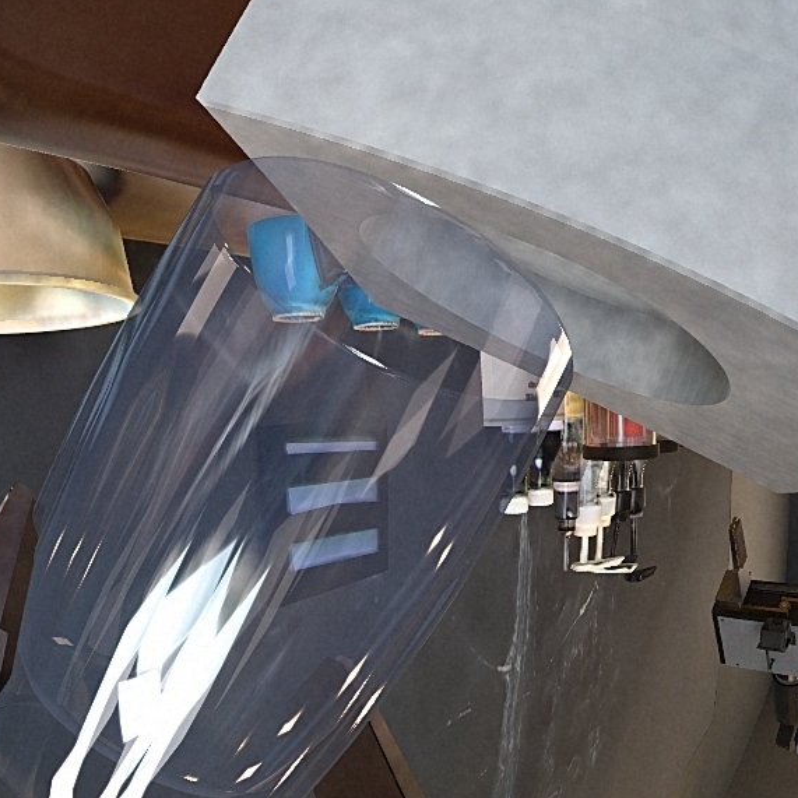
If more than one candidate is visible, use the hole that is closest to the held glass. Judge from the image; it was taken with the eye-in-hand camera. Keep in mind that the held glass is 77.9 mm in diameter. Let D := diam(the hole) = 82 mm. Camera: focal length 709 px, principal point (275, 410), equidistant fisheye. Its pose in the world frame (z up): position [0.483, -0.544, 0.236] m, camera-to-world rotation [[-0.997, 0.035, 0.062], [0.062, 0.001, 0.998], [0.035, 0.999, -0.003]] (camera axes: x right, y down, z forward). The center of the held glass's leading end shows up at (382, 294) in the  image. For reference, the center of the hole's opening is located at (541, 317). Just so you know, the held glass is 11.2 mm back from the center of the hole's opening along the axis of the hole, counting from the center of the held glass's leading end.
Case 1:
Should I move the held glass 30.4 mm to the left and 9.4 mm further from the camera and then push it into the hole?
Not yet. That move goes the wrong way. Tilt the held glass's back end 13.9° further from the camera, pivoting on its leading end. Move the held glass 30.4 mm to the right and 9.4 mm further from the camera. Then slide it straight in.
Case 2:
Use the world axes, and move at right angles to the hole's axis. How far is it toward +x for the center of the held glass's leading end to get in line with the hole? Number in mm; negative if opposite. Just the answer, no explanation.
-27.9
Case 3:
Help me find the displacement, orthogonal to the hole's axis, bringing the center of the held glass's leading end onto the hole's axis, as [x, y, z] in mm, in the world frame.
[-27.9, 5.6, 14.4]
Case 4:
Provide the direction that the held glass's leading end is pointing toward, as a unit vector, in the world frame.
[-0.51, 0.22, -0.84]
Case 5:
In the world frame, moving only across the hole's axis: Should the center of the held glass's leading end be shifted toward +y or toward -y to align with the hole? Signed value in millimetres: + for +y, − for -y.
5.6
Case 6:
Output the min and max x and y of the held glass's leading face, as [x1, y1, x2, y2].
[207, 152, 576, 401]
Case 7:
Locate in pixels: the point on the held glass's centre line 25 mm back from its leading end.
(320, 406)
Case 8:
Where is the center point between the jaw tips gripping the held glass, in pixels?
(176, 617)
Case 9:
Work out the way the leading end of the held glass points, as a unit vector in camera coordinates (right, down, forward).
[0.49, -0.85, 0.19]
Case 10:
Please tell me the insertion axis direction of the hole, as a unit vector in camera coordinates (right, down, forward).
[0.43, -0.90, -0.05]
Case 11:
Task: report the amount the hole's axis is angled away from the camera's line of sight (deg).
76.7
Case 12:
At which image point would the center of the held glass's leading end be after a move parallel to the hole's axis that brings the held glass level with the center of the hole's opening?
(406, 242)
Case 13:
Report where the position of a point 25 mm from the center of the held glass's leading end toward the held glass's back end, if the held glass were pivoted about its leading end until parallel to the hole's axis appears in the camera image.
(326, 413)
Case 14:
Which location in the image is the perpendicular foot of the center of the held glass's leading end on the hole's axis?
(520, 367)
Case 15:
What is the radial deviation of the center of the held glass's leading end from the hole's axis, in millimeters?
31.8
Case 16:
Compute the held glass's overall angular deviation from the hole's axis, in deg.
14.1
